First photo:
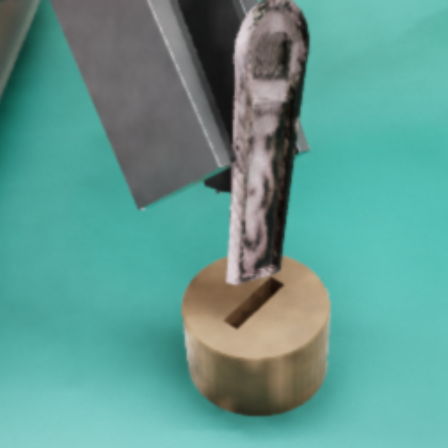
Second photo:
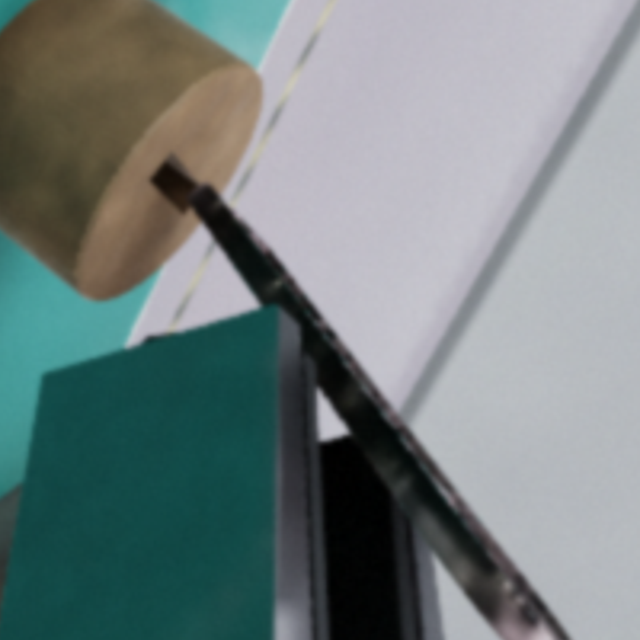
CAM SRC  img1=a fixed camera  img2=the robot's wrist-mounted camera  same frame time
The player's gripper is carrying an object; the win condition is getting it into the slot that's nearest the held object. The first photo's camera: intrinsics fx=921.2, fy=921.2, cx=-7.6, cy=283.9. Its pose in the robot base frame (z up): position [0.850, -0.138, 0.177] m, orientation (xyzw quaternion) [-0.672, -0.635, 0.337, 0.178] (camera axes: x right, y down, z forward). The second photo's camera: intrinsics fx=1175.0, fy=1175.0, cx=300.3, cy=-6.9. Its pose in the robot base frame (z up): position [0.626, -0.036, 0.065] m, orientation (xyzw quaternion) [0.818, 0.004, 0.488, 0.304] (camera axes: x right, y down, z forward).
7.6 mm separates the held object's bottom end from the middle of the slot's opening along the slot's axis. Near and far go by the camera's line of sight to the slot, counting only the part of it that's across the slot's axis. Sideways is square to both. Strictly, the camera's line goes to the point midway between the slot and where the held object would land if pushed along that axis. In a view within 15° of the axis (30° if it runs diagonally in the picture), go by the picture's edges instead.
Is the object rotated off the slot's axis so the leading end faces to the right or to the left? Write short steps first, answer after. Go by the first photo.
Leading end at (254, 277)
50 mm back along its center line: (274, 30)
If it were straight, that would be at (246, 80)
The difference has a component of 31.3 px to the right
At about 5.74 px/mm, that's 31.3 / 5.74 = 5.5 mm
Its tail end leans asin(5.5 / 50) = 6° that way, so its leading end points to the left
So: left
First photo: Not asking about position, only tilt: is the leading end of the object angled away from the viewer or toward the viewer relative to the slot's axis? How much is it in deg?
toward, 31 degrees
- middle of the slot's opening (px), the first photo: (254, 302)
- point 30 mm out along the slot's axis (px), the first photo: (250, 200)
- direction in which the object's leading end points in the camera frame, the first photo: [0.01, 0.95, 0.31]
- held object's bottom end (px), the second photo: (229, 224)
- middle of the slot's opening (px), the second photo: (178, 184)
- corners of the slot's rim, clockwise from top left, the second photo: (171, 151), (203, 188), (183, 215), (149, 180)
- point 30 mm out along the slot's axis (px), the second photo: (403, 349)
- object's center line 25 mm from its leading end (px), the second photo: (347, 383)
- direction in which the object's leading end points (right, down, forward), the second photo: [-0.48, -0.43, 0.77]
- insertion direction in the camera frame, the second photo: [-0.80, -0.50, 0.34]
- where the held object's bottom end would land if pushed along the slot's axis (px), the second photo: (175, 185)
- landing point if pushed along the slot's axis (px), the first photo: (254, 300)
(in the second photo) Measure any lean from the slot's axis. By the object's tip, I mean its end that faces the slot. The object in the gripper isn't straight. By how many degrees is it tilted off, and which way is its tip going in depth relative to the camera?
29°, tip away from the camera
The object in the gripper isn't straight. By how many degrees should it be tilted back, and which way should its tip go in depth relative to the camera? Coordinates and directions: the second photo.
29°, tip toward the camera
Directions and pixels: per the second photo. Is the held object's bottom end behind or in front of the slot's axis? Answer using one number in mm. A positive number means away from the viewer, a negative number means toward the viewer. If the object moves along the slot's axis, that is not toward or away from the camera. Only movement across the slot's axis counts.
-0.5
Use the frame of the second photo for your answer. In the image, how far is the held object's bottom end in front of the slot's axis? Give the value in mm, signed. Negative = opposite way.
0.5
